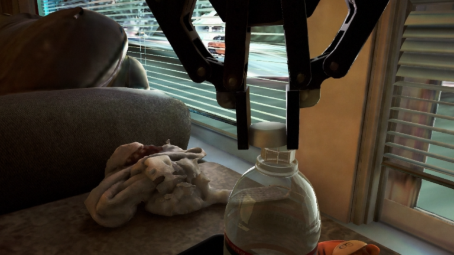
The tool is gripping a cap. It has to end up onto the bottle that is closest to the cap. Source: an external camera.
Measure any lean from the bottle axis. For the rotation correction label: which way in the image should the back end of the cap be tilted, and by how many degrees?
Right, 5°
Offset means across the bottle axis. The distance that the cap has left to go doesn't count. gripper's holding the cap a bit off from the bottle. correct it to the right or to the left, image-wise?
to the right
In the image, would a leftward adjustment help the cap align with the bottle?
No
